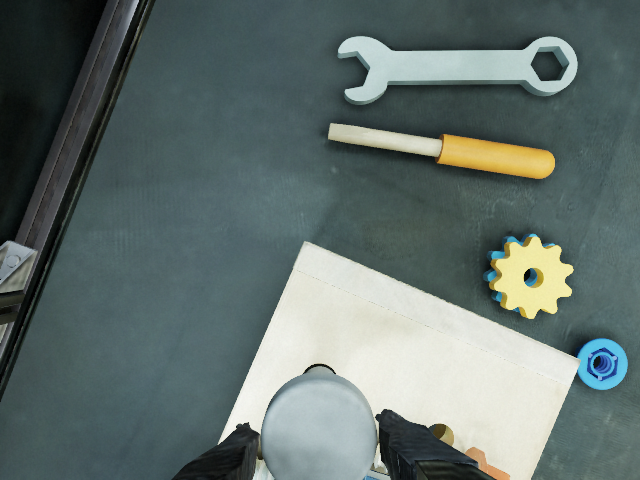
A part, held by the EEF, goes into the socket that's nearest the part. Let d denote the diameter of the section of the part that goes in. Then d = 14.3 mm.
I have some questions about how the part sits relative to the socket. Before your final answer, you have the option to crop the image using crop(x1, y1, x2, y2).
crop(260, 320, 400, 460)
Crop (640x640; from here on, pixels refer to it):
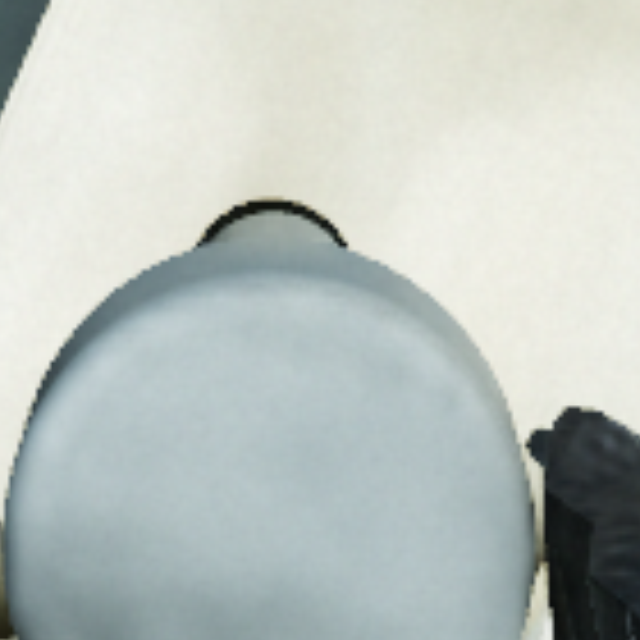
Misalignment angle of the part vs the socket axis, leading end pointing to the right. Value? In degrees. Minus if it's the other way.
1
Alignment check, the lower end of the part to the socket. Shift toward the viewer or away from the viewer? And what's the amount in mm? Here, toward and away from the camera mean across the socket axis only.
1.6 mm away
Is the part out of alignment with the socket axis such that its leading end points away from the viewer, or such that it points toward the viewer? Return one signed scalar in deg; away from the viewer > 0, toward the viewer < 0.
2
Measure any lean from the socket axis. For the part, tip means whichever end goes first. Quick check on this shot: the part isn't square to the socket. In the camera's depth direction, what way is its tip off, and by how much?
Away from the camera, 2°
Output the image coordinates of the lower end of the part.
(272, 292)
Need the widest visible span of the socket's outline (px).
171
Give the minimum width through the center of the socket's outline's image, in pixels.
167
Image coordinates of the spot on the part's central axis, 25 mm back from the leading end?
(271, 388)
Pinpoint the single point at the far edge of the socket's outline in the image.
(273, 369)
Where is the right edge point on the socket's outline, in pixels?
(356, 281)
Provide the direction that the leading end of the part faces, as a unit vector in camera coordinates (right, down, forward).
[0.00, 0.04, 1.00]
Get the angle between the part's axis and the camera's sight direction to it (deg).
16
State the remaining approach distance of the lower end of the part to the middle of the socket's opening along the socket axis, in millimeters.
7.7 mm
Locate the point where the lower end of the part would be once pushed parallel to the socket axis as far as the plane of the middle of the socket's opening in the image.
(272, 265)
